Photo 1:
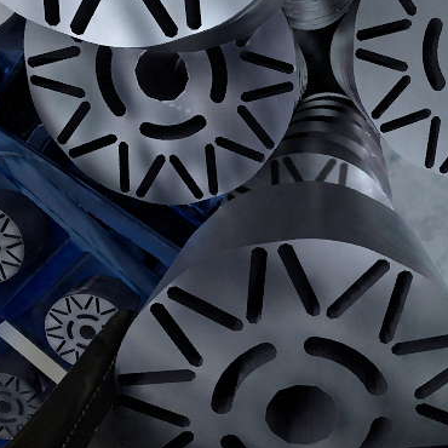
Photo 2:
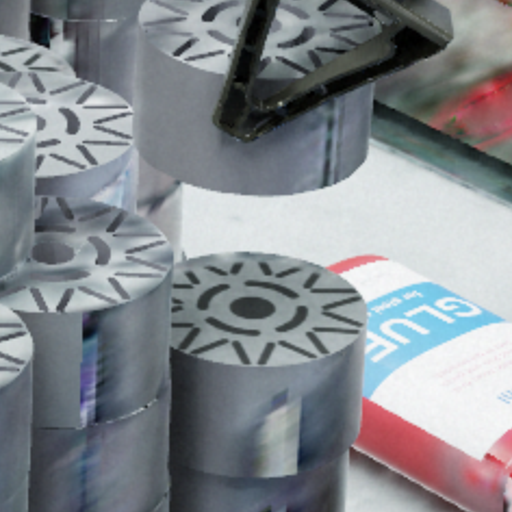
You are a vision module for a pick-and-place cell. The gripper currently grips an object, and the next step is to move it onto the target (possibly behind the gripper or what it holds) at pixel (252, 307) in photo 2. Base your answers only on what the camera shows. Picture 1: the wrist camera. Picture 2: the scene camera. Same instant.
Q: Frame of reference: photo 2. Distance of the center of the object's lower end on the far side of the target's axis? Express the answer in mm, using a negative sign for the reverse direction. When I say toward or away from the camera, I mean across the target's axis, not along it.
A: 0.3

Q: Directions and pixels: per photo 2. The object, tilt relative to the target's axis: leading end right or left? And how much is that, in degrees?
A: 1° left
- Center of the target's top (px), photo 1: (306, 246)
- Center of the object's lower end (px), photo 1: (305, 312)
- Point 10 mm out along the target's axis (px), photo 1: (305, 255)
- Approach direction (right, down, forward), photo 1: [0.00, -0.30, 0.95]
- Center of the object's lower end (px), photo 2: (250, 140)
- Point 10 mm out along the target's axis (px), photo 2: (253, 280)
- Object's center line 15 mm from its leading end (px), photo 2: (253, 97)
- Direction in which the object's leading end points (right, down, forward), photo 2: [-0.07, 0.87, 0.48]
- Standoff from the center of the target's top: 60.3 mm
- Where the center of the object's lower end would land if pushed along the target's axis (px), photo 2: (241, 306)
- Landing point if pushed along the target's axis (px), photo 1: (307, 238)

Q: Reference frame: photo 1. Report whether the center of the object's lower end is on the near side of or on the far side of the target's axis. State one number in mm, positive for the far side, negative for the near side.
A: -3.4

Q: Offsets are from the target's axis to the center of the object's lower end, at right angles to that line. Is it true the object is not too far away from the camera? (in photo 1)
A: Yes
